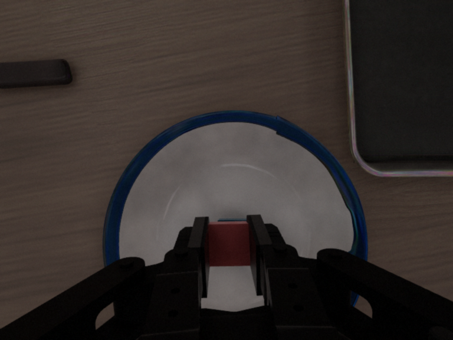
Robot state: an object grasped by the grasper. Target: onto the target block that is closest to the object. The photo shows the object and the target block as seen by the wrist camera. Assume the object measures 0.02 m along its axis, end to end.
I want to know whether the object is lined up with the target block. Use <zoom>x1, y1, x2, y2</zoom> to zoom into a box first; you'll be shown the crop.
<zoom>180, 190, 280, 290</zoom>
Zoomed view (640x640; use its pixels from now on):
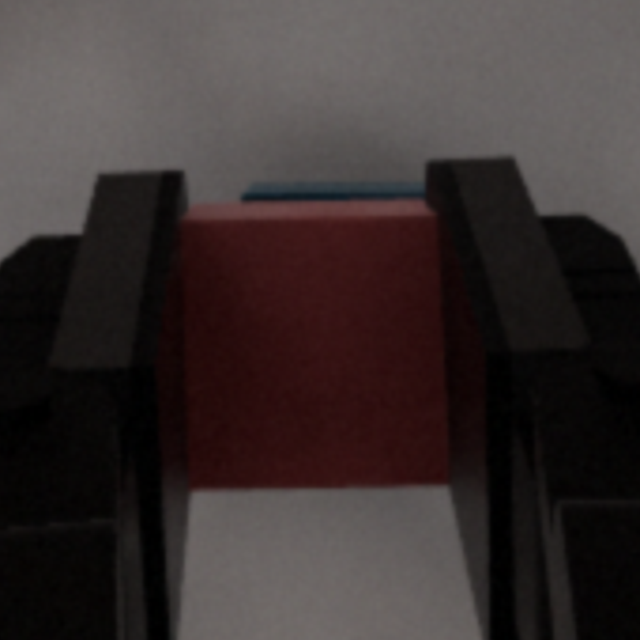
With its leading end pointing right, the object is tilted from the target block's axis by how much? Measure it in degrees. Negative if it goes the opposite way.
-1
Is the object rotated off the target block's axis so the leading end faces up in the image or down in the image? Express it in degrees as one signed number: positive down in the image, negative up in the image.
0
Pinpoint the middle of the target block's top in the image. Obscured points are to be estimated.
[352, 307]
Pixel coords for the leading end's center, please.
[310, 319]
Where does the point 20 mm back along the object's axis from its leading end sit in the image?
[312, 351]
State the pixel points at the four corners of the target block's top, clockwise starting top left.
[239, 192], [463, 191], [467, 423], [239, 424]
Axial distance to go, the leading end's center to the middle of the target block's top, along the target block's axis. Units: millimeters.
Can't tell exactly when looking along the axis: roughly 3 to 22 mm. A side view would settle it.
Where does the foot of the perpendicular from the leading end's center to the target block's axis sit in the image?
[354, 320]
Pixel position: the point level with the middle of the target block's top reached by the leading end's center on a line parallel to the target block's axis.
[311, 306]
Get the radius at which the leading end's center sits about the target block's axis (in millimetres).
3.7 mm
